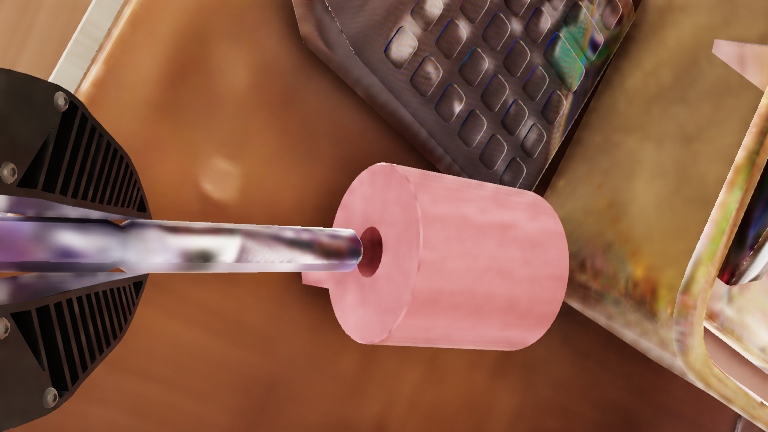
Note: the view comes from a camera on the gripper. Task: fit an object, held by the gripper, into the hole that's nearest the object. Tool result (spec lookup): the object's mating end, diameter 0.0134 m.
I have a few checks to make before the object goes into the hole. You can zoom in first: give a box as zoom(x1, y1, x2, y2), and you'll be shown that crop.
zoom(240, 120, 470, 350)
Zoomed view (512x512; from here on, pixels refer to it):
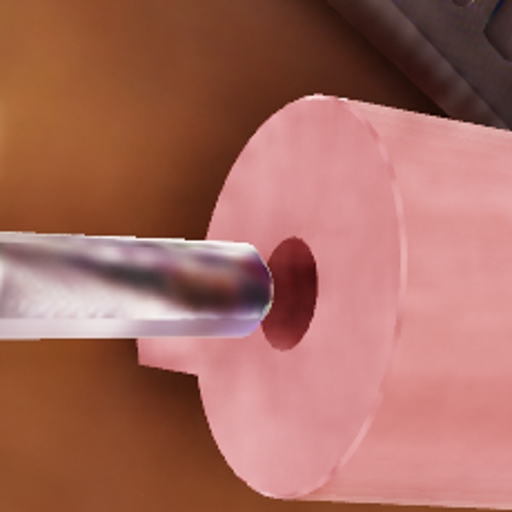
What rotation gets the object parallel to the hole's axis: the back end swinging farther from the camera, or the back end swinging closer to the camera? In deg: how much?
1° farther
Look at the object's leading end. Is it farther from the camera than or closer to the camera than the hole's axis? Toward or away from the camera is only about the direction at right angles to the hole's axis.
farther
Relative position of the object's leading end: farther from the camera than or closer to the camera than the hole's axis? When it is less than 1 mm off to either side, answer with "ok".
farther
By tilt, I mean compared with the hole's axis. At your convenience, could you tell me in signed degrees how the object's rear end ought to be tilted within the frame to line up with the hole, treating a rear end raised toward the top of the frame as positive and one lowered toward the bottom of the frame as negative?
+5°
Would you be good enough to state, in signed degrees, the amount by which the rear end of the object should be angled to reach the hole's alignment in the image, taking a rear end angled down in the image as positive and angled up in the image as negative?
-5°
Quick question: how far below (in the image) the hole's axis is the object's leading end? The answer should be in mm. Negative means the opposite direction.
0.0
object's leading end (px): (258, 290)
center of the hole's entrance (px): (287, 293)
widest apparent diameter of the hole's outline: 114 px
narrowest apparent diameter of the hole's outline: 57 px
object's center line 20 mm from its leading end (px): (127, 287)
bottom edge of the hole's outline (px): (280, 351)
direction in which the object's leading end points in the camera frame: [0.84, 0.04, 0.53]
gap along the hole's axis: 2.5 mm
